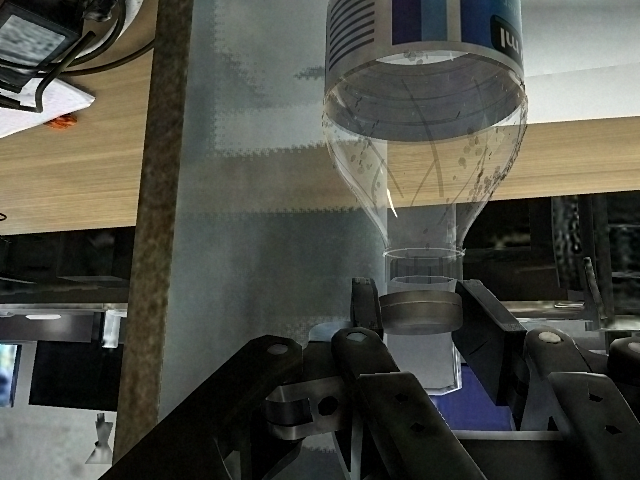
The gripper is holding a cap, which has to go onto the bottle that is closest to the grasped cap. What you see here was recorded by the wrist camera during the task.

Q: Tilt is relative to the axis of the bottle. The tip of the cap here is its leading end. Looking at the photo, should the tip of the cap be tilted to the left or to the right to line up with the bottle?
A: To the right.

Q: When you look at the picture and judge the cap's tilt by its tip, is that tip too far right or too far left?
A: The tip is too far left.

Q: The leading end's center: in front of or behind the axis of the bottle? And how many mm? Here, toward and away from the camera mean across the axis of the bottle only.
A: Hard to tell from this view: somewhere between 6.0 mm in front and 5.0 mm behind. I'd look again from closer, or from another side.

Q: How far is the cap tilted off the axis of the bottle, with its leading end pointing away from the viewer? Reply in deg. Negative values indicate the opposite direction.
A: 5

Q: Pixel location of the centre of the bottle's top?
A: [423, 280]

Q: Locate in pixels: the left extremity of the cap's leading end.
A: [374, 301]

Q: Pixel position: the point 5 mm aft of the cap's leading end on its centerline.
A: [418, 315]

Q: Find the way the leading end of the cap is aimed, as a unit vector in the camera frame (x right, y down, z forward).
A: [-0.01, -0.95, 0.31]

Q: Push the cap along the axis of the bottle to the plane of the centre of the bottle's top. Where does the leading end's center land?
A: [417, 279]

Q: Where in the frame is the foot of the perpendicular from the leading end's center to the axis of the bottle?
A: [423, 299]
